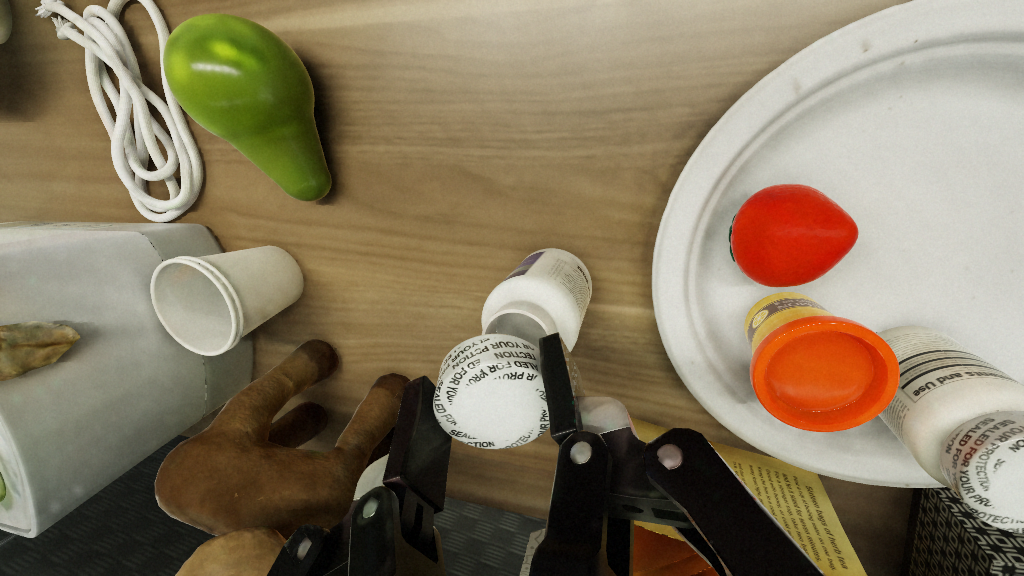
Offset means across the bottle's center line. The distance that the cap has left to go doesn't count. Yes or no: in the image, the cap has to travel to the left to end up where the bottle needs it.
Yes

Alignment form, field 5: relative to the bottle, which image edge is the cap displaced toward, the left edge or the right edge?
Right edge

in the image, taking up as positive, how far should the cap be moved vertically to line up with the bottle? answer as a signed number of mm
-4.1 mm

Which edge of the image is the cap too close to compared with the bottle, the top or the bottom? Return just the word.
top

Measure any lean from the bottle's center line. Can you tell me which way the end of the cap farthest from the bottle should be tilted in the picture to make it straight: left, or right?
Left

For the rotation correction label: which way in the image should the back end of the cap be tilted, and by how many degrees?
Left, 17°

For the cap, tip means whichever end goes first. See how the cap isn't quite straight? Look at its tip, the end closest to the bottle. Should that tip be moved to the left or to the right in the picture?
Right

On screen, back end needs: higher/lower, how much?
Higher, 14°

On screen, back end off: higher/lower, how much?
Lower, 14°
